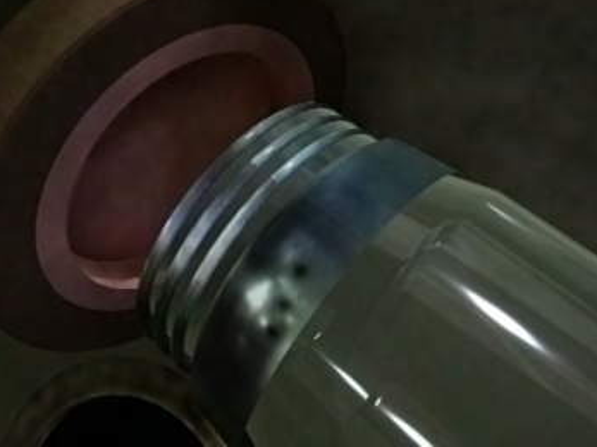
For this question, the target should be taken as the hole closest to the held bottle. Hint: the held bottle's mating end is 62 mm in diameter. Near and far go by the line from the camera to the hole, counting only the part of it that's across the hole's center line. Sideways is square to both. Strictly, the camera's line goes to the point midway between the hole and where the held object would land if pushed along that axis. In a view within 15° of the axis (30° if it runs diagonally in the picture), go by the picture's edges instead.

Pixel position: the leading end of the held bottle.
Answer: (247, 221)
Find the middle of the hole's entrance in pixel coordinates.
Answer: (195, 176)
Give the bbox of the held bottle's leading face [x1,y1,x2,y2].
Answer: [132, 99, 339, 337]
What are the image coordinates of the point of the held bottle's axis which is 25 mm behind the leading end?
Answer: (335, 294)
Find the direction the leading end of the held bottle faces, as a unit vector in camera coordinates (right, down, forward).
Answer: [-0.74, -0.52, 0.42]
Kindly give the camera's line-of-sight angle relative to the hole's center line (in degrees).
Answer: 53
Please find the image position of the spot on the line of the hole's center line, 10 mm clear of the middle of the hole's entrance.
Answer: (221, 200)
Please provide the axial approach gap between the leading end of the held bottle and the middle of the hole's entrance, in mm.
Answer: 18.8
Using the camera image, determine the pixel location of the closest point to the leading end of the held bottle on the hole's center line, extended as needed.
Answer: (246, 222)
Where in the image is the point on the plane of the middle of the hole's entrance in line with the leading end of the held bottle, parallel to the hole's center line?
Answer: (196, 175)
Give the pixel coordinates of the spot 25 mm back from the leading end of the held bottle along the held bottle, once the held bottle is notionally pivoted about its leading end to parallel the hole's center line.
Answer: (328, 294)
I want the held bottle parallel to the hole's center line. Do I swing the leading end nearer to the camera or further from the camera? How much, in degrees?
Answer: 8° further
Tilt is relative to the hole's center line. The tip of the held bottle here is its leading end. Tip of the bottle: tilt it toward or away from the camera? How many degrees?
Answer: Away, 8°
